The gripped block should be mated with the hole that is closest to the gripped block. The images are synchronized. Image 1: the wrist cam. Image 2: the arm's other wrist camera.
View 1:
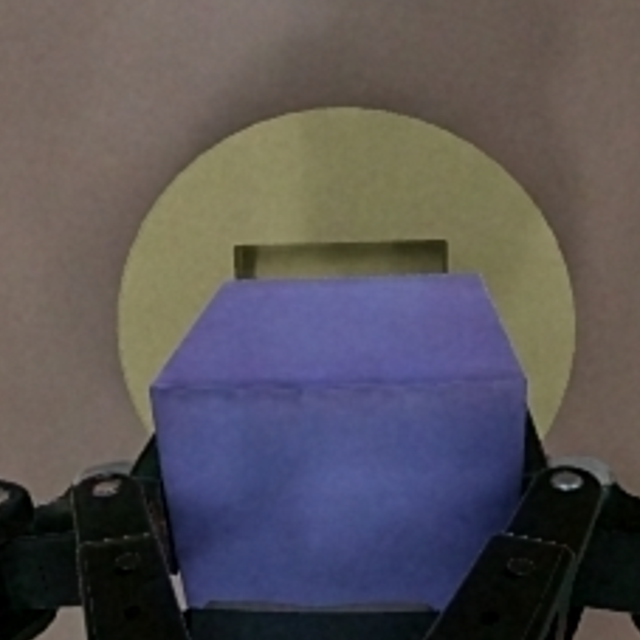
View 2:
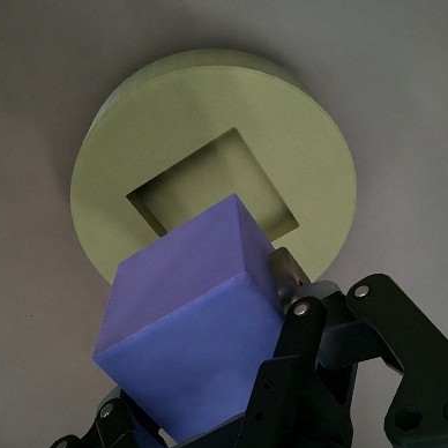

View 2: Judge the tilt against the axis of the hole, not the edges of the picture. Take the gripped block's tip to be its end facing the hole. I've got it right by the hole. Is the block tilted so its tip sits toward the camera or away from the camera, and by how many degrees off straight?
Tip away from the camera, 3°
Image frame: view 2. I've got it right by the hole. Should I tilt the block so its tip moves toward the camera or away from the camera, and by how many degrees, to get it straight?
Tip toward the camera, 3°
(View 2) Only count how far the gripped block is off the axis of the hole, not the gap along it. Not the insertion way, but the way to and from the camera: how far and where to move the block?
6 mm closer to the camera
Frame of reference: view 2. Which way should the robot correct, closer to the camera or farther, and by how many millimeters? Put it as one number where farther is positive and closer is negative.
-6 mm
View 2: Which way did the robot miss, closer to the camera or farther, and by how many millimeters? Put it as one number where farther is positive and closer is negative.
+6 mm
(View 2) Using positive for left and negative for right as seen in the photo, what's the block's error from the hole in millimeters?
+3 mm
